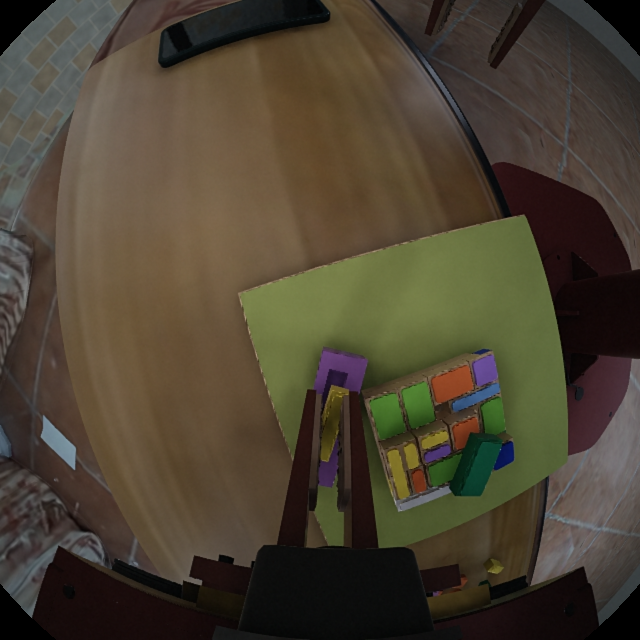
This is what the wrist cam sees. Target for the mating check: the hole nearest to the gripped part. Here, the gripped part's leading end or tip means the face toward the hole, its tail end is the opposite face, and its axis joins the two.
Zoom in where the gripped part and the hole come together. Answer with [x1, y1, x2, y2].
[240, 310, 410, 480]
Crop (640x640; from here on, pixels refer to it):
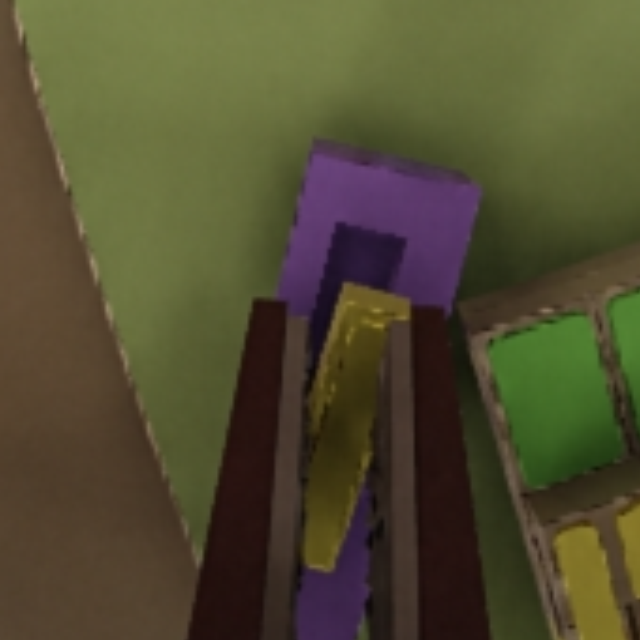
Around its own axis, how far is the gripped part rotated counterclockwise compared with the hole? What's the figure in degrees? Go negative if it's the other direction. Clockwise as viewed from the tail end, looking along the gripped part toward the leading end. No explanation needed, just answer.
-3
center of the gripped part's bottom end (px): (338, 414)
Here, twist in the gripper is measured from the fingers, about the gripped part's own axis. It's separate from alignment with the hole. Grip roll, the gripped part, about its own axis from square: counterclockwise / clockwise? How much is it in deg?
13° clockwise
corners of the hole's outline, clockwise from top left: (335, 221), (407, 238), (342, 485), (273, 470)
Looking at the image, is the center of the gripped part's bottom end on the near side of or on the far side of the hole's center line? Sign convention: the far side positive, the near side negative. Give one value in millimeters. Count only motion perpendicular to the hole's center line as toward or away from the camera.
5
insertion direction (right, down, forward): [0.02, 0.02, 1.00]
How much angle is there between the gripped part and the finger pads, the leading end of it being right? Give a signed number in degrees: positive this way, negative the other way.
0
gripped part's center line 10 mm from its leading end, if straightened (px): (339, 444)
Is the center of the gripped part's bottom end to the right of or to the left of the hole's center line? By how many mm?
0 mm
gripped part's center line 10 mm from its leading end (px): (338, 445)
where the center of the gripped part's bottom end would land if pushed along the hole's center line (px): (337, 399)
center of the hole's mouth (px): (339, 358)
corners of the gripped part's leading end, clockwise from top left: (344, 281), (409, 299), (331, 536), (269, 520)
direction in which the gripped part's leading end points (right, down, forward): [0.02, 0.00, 1.00]
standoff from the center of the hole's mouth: 6 mm
